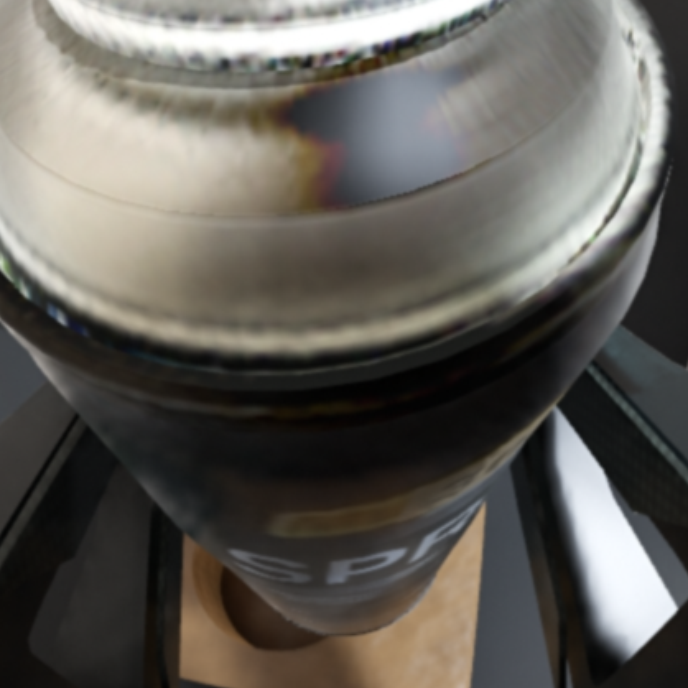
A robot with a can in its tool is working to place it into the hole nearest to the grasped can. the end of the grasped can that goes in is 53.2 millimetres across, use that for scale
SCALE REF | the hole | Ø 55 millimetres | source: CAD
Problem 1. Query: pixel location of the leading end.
(343, 540)

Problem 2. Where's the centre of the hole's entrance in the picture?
(278, 564)

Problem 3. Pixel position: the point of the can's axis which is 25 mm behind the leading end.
(342, 520)

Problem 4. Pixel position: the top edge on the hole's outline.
(281, 482)

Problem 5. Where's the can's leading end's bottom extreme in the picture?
(344, 636)

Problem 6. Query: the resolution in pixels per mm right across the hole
3.3

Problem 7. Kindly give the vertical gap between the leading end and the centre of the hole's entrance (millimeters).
26.7

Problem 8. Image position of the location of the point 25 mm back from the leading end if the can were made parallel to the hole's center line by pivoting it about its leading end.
(332, 515)

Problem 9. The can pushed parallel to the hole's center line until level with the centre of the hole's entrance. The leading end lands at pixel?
(353, 560)

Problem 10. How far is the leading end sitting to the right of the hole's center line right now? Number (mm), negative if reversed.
22.5

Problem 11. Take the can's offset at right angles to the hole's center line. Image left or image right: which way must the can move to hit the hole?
Image left

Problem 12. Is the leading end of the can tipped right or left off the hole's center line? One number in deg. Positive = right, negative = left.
-5.3

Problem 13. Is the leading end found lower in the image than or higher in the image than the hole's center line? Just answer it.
Higher

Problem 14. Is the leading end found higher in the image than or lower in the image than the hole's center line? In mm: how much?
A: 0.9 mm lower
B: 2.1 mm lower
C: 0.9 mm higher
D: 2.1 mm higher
C

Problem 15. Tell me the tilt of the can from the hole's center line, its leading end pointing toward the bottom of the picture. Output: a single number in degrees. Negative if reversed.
-3.1

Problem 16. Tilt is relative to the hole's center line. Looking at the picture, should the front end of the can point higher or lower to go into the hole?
lower
